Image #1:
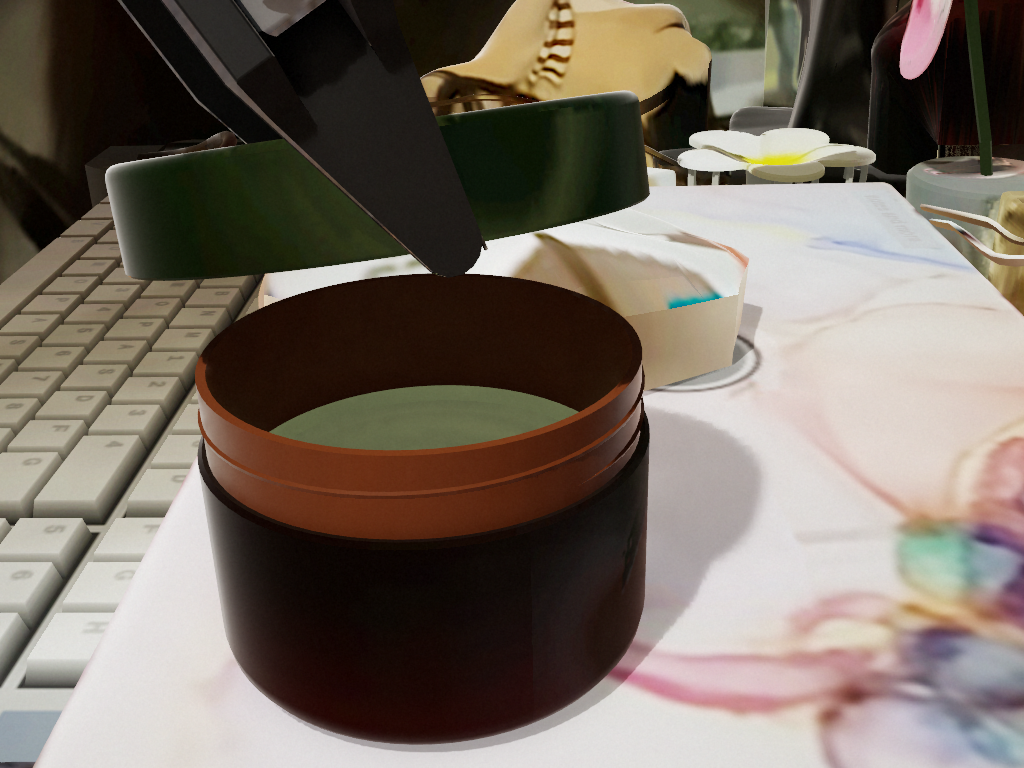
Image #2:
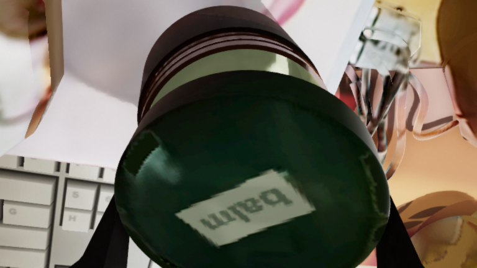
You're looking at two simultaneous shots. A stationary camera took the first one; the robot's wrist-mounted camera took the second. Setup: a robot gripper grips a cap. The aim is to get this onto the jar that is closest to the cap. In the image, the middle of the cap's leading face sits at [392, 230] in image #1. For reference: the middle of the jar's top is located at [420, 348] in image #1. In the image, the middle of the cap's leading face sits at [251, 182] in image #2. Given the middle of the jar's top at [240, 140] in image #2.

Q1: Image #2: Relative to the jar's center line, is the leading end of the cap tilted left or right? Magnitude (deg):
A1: right, 14°
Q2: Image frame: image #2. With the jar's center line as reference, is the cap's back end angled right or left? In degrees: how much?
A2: left, 14°
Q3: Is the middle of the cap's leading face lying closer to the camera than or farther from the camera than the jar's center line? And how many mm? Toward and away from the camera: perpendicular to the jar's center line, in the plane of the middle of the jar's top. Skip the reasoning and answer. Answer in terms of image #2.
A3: farther, 3.4 mm
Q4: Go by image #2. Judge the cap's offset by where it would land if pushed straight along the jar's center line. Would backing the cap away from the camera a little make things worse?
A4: Yes
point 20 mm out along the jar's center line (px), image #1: [413, 233]
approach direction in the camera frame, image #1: [0.02, 0.90, 0.43]
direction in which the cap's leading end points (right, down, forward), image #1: [0.14, 0.96, 0.22]
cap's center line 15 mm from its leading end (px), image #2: [248, 216]
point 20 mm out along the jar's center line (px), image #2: [249, 172]
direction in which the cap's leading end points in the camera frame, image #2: [0.09, -0.56, 0.82]
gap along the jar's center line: 20.9 mm
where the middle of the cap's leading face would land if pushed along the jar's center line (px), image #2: [241, 147]
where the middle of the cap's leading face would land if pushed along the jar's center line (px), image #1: [400, 352]
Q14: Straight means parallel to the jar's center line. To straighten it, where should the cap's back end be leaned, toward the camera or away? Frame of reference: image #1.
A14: It should be leaned toward the camera.
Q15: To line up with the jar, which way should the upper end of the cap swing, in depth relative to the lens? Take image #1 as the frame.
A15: Toward the lens
